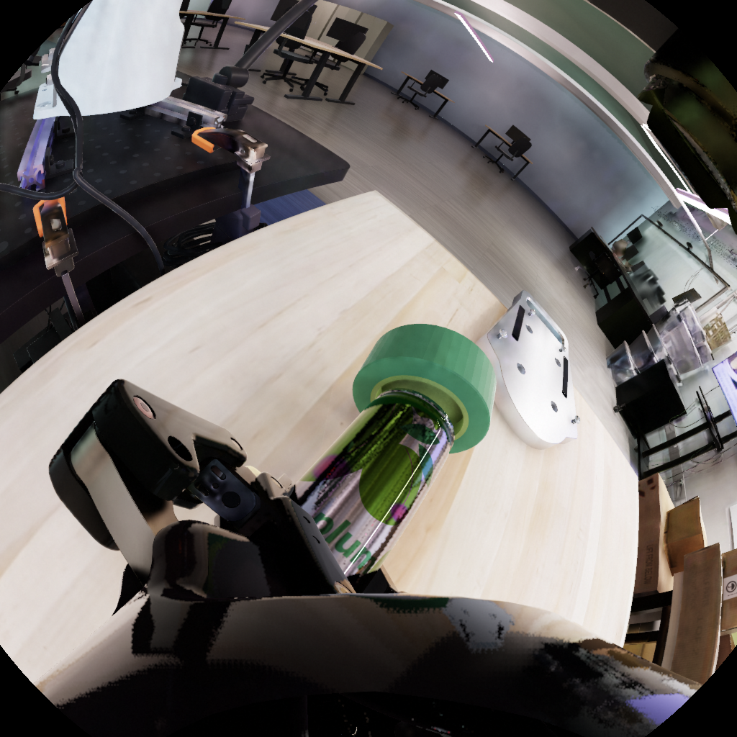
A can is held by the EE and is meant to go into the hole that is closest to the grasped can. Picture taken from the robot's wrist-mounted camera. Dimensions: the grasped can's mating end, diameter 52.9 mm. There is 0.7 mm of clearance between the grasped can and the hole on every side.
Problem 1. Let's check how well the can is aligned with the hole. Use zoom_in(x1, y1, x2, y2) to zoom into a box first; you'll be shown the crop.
zoom_in(210, 260, 530, 580)
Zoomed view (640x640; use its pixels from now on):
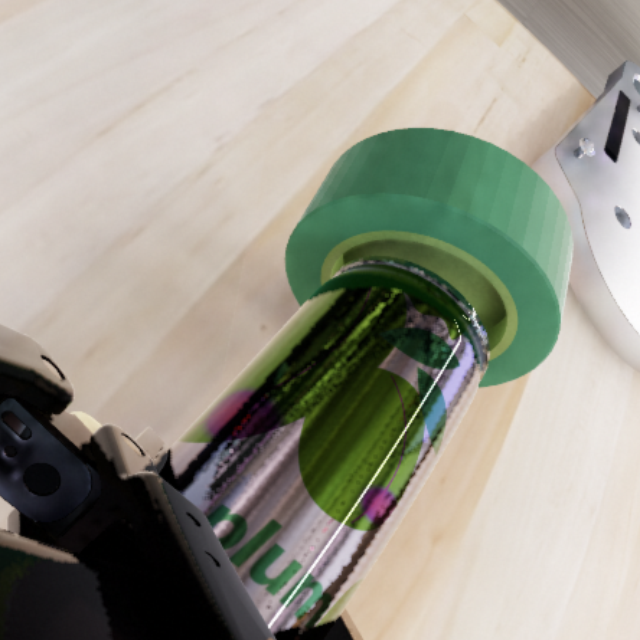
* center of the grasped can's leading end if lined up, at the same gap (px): [407, 329]
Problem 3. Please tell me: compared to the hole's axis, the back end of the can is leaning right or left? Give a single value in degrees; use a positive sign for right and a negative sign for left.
-11
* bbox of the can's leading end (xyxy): [329, 254, 490, 393]
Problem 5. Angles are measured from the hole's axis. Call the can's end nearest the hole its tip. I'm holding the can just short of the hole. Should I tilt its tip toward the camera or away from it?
Toward the camera.
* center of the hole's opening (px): [416, 307]
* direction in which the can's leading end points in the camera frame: [0.54, -0.52, 0.67]
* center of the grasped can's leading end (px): [406, 329]
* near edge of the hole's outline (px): [438, 248]
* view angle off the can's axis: 51°
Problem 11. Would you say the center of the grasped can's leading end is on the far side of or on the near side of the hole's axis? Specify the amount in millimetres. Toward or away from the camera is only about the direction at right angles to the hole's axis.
0.1 mm to the far side
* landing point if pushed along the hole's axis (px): [414, 306]
